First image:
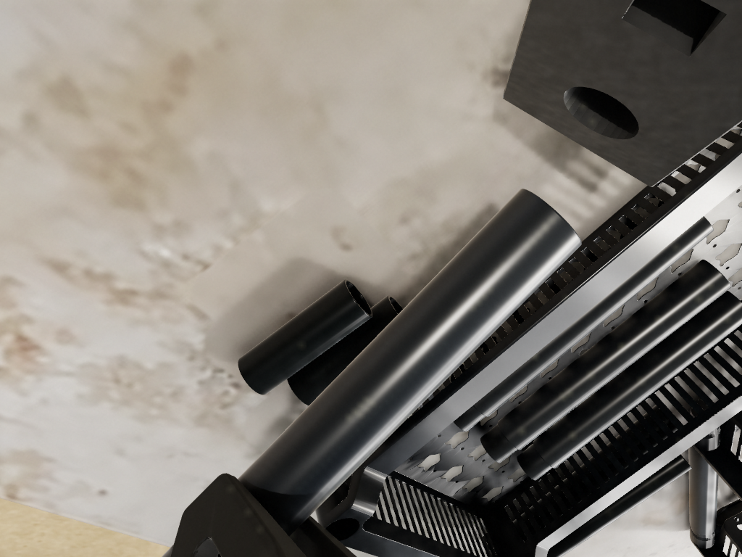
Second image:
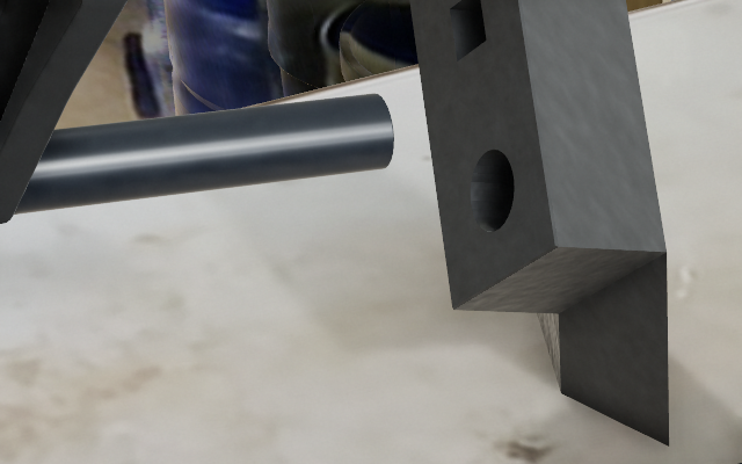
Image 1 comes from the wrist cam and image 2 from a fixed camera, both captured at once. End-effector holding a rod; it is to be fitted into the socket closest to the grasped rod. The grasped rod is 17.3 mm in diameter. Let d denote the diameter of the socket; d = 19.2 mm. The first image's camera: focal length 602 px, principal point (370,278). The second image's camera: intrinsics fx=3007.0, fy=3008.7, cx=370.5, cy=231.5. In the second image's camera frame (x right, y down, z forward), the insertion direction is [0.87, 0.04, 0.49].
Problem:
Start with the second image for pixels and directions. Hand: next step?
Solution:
Tilt the rod's rear end 10° toward the top of the picture and 7° toward the viewer, pivoting on its leading end. Move the rod 12.0 mm toward the bottom of the picture and 1.3 mm toward the viewer. Then guide it straight in.
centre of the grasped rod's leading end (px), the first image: (550,216)
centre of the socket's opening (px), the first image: (600,113)
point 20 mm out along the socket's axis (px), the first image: (553,183)
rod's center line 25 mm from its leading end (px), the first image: (468,300)
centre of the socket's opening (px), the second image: (492,190)
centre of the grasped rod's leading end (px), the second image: (379,131)
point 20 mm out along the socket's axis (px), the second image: (418,186)
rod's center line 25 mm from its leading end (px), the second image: (277,143)
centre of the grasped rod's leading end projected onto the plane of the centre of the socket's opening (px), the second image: (492,139)
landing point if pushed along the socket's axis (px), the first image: (628,100)
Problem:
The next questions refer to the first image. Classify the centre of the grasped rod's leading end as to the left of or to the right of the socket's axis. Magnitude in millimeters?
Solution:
3.6 mm right
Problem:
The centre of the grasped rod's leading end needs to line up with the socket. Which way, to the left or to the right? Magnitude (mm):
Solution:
3.6 mm left
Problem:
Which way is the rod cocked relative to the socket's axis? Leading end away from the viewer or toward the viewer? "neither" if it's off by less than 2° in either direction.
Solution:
toward
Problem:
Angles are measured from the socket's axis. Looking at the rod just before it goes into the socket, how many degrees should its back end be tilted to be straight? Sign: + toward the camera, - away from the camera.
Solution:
+6°
